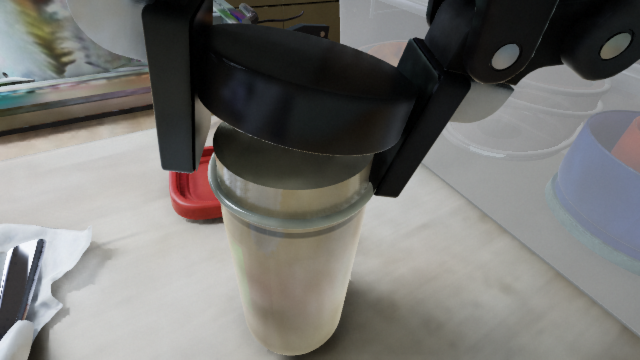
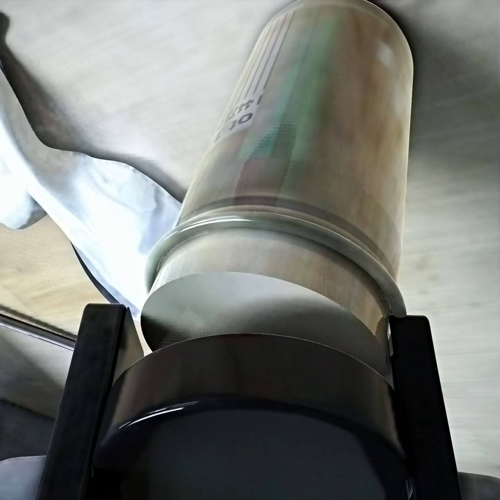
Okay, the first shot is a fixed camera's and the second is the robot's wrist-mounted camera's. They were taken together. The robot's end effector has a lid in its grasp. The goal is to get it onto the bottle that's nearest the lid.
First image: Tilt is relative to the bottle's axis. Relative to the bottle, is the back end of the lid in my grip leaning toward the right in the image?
Yes
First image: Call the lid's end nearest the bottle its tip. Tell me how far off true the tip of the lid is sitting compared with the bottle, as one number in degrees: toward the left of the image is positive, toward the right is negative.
10°
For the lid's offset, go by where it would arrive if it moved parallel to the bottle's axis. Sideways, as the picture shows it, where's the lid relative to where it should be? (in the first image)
Too far right
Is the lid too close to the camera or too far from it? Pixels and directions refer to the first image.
Too close
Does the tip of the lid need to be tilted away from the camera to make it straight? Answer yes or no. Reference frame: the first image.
yes
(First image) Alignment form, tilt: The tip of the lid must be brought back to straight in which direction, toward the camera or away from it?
The tip must be brought back 7° away from the camera.
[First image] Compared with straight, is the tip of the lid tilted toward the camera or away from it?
The tip is tilted 7° toward the camera.
